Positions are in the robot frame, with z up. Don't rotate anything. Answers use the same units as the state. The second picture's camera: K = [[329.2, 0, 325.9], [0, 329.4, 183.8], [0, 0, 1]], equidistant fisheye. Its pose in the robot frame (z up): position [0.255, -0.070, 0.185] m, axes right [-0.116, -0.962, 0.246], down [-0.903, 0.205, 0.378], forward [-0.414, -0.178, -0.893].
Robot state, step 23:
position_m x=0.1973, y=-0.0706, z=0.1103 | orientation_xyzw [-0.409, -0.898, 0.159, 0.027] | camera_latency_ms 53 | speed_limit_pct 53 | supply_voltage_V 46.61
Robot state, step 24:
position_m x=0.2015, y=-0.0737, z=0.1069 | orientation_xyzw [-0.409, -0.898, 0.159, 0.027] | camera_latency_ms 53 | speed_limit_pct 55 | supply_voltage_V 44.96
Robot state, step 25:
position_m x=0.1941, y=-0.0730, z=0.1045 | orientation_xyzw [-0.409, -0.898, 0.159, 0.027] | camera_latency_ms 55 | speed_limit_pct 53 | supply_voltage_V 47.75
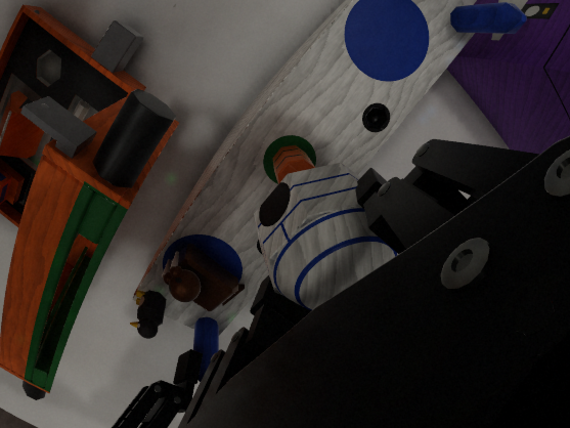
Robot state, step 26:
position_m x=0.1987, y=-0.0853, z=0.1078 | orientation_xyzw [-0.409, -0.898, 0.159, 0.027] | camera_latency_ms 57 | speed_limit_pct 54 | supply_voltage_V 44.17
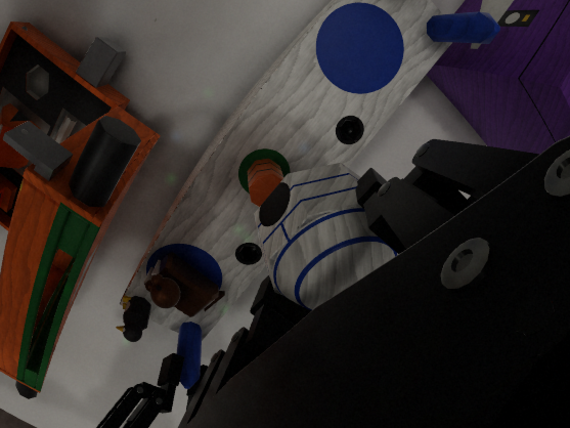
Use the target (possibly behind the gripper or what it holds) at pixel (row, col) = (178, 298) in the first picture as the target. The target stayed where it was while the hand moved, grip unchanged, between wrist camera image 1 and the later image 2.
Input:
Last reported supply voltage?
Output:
44.17 V

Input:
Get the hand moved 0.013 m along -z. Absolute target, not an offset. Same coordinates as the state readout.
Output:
x=0.1987, y=-0.0853, z=0.0948
